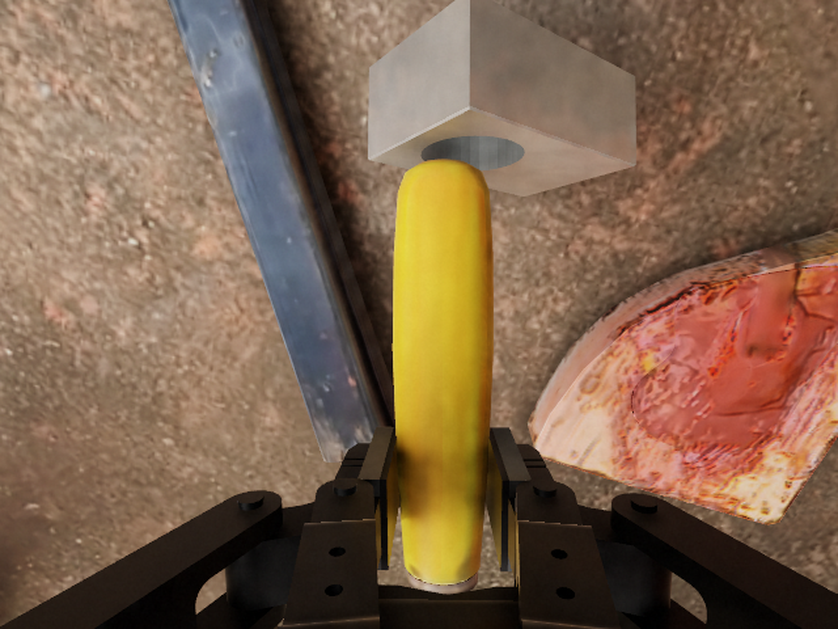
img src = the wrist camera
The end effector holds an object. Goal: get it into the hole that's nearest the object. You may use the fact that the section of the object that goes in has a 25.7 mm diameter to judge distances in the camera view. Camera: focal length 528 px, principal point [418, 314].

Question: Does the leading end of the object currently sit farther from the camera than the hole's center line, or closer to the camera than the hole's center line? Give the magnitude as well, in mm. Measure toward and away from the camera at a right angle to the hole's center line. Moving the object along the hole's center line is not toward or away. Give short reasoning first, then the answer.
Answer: Leading end at [443, 164], hole at [472, 155]
Gap along the axis ≈ 3.5 mm
Pushed straight in, it lands at [443, 151]
Its miss has a component of 4.4 px closer to the camera
Scale that way ≈ 1.26 px/mm
Offset = 4.4 / 1.26 = 3.5 mm
=> 3.5 mm closer
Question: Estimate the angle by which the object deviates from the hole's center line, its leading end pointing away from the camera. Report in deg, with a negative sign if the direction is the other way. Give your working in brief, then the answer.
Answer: If it were straight, the object would be seen about 72° from end-on
It's seen about 77° from end-on
Its rear end leans 77 - 72 = 5° farther from the camera, so its leading end points closer to the camera
=> -5
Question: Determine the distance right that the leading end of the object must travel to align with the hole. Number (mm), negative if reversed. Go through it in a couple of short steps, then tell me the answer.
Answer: Leading end at [443, 164], hole at [472, 155]
Gap along the axis ≈ 3.5 mm
Pushed straight in, it lands at [443, 151]
Its miss has a component of 28.6 px left
Scale that way ≈ 3.65 px/mm
Offset = 28.6 / 3.65 = 7.8 mm
=> 7.8
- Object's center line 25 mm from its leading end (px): [443, 256]
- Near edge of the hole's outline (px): [473, 135]
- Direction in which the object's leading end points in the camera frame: [0.00, -1.00, -0.05]
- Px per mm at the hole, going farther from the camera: 1.2
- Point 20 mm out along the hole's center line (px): [471, 226]
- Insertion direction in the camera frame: [0.01, -1.00, 0.04]
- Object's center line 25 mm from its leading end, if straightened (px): [442, 255]
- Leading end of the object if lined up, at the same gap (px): [472, 167]
